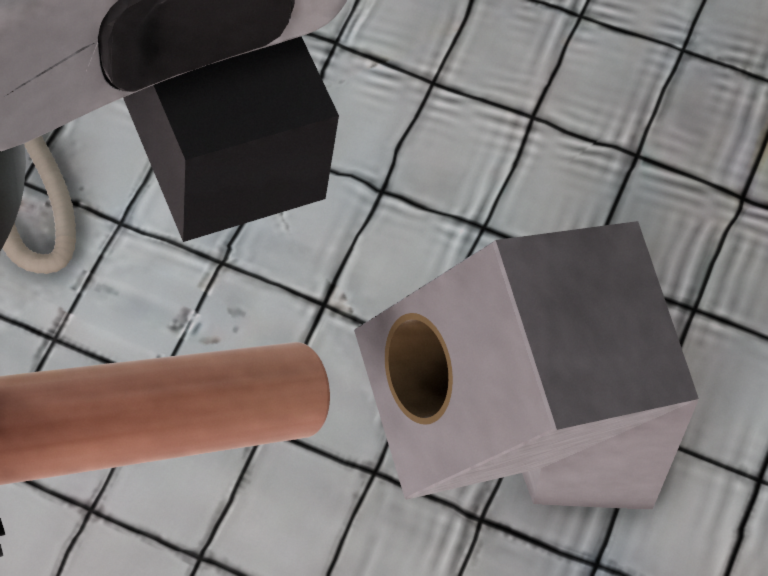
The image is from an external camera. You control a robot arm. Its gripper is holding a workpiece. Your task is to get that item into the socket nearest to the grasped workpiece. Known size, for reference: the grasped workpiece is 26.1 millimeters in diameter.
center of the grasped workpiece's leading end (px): (304, 389)
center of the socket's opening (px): (417, 368)
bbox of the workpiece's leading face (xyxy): [277, 341, 332, 436]
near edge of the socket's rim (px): (447, 363)
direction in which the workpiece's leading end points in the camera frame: [0.79, -0.08, 0.60]
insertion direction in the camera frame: [0.81, -0.12, 0.58]
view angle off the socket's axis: 54°
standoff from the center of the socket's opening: 30.9 mm
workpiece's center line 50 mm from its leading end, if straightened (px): (141, 418)
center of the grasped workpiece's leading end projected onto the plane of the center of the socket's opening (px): (395, 372)
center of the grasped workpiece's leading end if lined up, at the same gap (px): (325, 385)
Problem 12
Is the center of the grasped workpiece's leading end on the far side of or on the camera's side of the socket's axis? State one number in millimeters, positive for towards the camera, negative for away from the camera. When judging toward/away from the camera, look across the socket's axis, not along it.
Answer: -10.8
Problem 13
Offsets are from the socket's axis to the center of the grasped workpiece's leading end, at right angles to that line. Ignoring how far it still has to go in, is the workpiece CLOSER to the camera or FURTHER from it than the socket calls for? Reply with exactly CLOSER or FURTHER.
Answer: FURTHER
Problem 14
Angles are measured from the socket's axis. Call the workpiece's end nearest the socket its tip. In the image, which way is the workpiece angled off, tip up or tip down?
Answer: Tip down
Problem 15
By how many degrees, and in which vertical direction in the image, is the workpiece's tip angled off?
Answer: 2° down
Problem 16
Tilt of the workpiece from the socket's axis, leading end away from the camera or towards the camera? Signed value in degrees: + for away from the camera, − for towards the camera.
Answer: 2
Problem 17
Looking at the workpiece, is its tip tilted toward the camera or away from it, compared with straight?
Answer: away
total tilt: 3°
